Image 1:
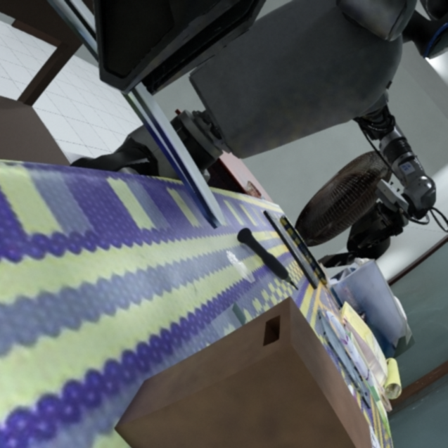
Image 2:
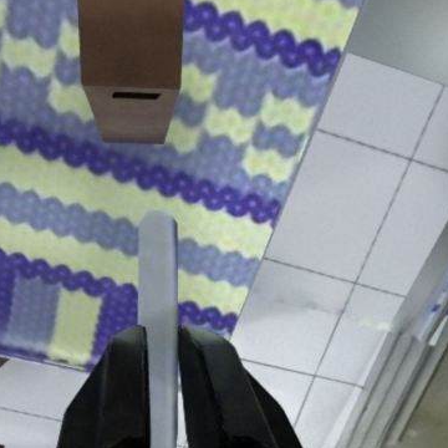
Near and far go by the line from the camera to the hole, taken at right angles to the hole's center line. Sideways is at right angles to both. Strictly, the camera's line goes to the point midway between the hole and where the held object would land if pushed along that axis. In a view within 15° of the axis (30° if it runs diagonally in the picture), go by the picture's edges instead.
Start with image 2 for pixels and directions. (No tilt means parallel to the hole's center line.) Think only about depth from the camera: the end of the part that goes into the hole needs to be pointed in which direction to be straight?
Toward the camera
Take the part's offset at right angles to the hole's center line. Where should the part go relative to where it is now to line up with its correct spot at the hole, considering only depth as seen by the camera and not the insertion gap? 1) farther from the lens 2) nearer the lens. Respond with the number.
1
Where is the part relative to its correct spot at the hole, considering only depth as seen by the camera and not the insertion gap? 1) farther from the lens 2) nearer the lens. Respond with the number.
2
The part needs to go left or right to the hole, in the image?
Left
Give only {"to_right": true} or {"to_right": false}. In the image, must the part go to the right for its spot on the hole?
{"to_right": false}
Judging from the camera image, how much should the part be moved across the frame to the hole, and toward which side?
6.4 mm toward the left
